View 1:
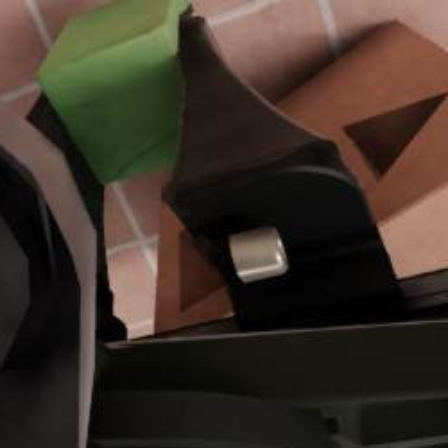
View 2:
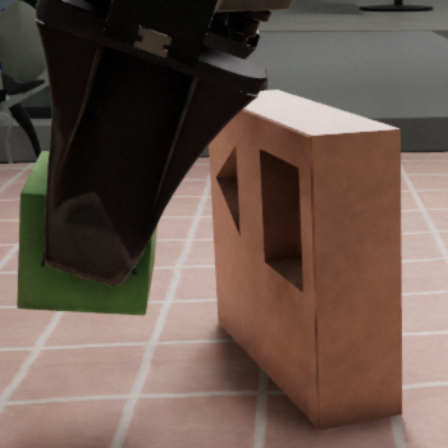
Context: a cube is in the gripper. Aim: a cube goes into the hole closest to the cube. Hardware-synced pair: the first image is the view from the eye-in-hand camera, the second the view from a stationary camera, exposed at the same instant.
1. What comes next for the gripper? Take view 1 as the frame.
Swing the cube's rear end 12° to the left and 13° further from the camera, pivoting on its leading end. Roll it 11° anticlockwise, as seen from its rear end. Move the cube 8 mm to the left and 1 mm nearer to the camera. Then guide it straight in.
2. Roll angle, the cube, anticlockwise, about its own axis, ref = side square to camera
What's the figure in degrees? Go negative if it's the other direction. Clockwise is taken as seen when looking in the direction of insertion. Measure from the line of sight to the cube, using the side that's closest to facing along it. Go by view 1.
-22
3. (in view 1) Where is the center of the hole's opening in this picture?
(227, 237)
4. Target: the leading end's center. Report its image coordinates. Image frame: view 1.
(166, 130)
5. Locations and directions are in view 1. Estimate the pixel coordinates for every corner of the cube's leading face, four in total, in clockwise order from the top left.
(122, 112), (226, 78), (224, 153), (99, 187)
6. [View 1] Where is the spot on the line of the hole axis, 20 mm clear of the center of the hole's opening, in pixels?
(181, 190)
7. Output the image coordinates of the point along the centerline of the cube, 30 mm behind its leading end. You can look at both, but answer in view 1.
(116, 38)
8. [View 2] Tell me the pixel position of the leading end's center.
(154, 236)
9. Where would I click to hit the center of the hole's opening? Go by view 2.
(280, 218)
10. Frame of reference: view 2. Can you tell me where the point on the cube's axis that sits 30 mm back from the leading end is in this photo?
(45, 226)
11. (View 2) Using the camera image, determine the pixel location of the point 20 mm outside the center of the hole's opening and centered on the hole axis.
(214, 225)
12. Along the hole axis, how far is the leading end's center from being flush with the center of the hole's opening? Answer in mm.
36 mm
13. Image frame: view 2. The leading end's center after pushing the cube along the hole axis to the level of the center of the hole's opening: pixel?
(272, 223)
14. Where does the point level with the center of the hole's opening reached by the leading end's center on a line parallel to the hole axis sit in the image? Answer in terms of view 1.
(246, 217)
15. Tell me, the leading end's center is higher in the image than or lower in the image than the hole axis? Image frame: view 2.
Lower
